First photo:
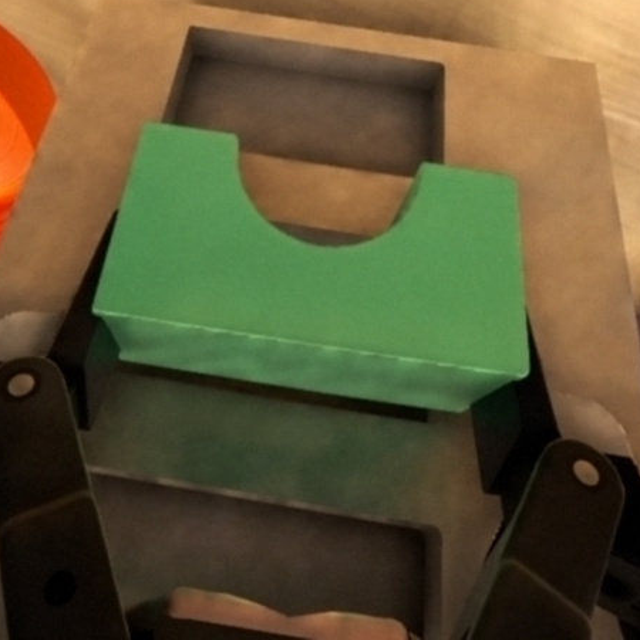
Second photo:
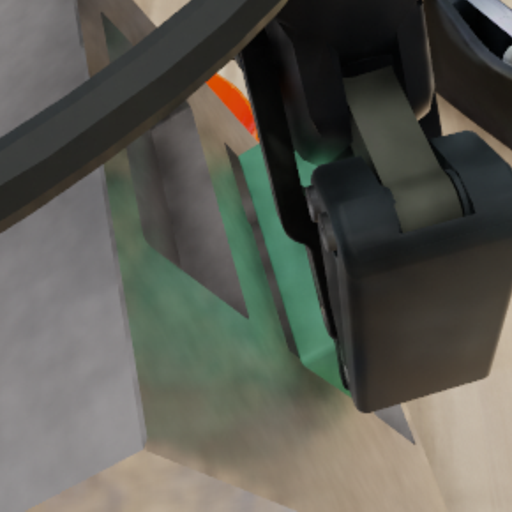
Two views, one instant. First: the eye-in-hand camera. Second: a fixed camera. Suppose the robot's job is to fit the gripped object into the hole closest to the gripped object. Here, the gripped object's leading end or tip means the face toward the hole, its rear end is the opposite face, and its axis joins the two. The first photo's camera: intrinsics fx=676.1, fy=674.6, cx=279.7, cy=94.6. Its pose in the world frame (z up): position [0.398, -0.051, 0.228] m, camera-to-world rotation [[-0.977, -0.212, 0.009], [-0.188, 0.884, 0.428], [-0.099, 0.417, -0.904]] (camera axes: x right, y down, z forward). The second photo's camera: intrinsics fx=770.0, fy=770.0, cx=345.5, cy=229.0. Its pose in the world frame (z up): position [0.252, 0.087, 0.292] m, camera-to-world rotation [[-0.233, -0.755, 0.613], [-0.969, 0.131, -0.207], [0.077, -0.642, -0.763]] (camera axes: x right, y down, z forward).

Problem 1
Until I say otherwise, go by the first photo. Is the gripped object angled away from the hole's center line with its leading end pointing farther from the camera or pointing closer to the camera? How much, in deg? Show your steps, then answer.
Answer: If it were straight, the gripped object would be seen about 19° from end-on
It's seen about 17° from end-on
Its rear end leans 19 - 17 = 2° closer to the camera, so its leading end points farther from the camera
Answer: farther, 2 degrees
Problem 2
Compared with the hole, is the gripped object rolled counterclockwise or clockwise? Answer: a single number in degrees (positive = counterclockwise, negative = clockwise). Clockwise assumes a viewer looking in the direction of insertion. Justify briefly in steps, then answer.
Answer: Across its leading end, its midline runs from (140, 275) to (463, 323)
Matched to the hole, that would run from (141, 272) to (463, 325)
So it's rolled about 1° counterclockwise
Answer: 1
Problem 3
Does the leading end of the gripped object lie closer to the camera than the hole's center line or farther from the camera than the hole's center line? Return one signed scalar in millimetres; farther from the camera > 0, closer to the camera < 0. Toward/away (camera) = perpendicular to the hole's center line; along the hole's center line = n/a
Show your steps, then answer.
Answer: The first photo: leading end at (301, 299), hole at (277, 303)
The second photo: leading end at (296, 277), hole at (285, 264)
Let g be the gap along the axis, d the offset away from the first photo's camera, and s the offset to the right in the first photo
s ≈ 5.1 mm
In the first photo it looks 1.8 mm out along the axis: 0.31 g + 0.95 d - 0.05 s = 1.8
In the second photo it looks 1.2 mm out along the axis: 0.97 g + 0.19 d - 0.16 s = 1.2
Solving: g = 1.8 mm, d = 1.6 mm
Answer: 1.6
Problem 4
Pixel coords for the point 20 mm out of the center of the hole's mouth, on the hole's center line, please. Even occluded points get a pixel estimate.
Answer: (282, 272)
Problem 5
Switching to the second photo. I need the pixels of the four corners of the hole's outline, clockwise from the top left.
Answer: (223, 140), (284, 205), (350, 396), (286, 348)
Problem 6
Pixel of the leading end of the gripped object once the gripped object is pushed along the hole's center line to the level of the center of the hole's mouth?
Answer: (291, 280)
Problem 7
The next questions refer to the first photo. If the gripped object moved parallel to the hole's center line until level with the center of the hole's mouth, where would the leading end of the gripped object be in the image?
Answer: (300, 301)
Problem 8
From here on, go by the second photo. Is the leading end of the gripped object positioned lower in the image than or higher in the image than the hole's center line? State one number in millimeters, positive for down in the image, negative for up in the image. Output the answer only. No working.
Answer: 5.0
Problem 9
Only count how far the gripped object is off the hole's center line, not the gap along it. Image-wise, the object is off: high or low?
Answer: Low
